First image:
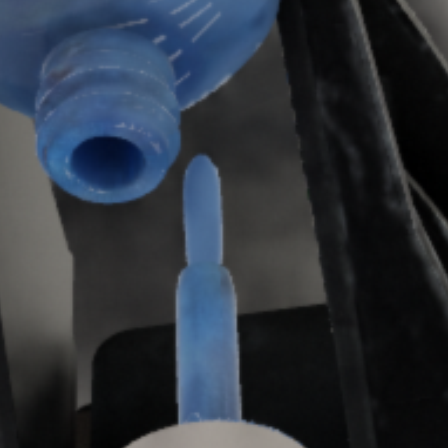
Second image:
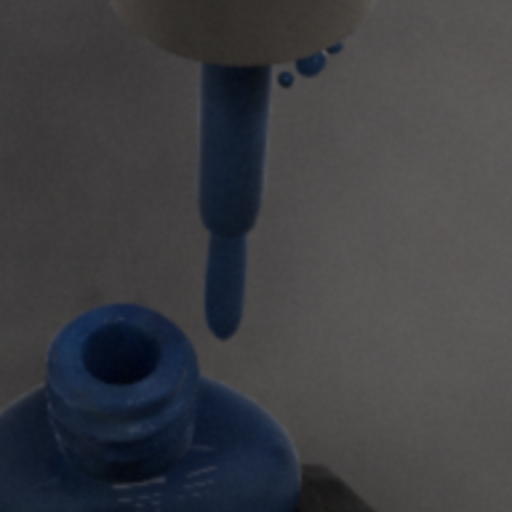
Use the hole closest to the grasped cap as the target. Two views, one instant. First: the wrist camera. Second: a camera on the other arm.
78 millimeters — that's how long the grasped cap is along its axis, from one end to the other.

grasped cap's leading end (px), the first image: (201, 160)
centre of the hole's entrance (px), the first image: (107, 163)
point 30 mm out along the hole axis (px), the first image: (109, 446)
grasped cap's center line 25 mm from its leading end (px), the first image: (208, 389)
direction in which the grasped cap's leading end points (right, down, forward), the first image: [-0.07, -0.76, 0.64]
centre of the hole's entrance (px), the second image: (120, 352)
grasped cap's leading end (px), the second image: (223, 333)
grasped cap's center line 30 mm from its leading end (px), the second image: (238, 35)
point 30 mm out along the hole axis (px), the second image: (111, 69)
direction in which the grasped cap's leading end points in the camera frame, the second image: [0.02, 0.61, 0.79]
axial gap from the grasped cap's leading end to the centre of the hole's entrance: 2 mm
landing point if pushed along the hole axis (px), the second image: (222, 346)
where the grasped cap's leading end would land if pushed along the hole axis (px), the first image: (200, 146)
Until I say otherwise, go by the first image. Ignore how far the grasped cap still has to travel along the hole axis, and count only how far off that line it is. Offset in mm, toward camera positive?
2 mm
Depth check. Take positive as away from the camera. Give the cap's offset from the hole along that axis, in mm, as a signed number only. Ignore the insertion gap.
-2
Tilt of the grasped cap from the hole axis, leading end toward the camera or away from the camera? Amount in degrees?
away, 1°
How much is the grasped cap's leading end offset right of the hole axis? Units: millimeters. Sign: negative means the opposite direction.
8
